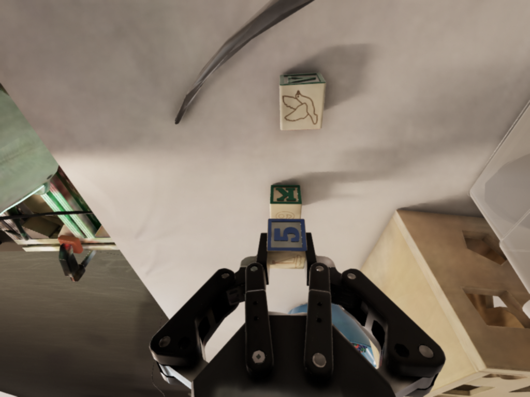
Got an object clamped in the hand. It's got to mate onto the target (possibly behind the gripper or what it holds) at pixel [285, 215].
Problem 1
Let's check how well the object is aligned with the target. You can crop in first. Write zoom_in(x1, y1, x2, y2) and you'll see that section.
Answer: zoom_in(230, 180, 330, 280)
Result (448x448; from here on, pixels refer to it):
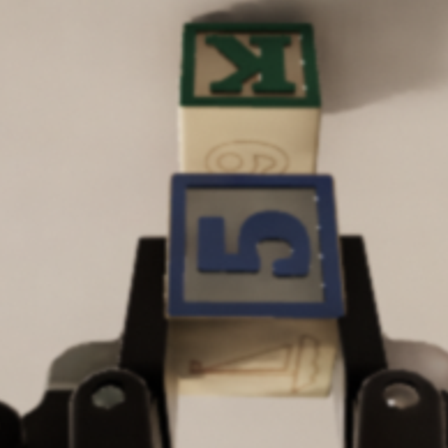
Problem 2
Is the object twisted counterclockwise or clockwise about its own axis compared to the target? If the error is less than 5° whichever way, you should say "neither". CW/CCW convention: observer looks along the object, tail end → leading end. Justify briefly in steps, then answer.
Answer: Across its leading end, its midline runs from (172, 217) to (327, 219)
Matched to the target, that would run from (172, 217) to (327, 219)
So it's rolled about 0°
Final answer: neither
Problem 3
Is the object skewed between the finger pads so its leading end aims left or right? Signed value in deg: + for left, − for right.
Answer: 0
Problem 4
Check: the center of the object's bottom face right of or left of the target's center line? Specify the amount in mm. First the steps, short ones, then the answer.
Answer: Leading end at (249, 218), target at (248, 161)
Gap along the axis ≈ 23.4 mm
Pushed straight on, it lands at (247, 136)
Its miss has a component of 0.4 px left
Scale that way ≈ 4.74 px/mm
Offset = 0.4 / 4.74 = 0.1 mm
Final answer: 0.1 mm left
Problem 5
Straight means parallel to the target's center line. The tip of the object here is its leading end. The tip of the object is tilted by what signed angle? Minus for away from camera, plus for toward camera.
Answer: +10°
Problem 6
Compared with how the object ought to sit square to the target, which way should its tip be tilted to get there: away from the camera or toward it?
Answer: Away from the camera
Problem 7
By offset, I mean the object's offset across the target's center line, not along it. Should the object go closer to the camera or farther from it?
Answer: Farther
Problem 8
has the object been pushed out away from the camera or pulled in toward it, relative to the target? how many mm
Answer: pulled in toward the camera, 7.1 mm
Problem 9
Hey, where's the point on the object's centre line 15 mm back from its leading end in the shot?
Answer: (251, 288)
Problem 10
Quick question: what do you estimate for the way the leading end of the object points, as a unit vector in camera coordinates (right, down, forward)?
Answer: [0.04, -0.76, 0.65]
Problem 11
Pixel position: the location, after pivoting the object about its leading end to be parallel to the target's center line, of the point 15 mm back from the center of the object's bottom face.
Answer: (250, 279)
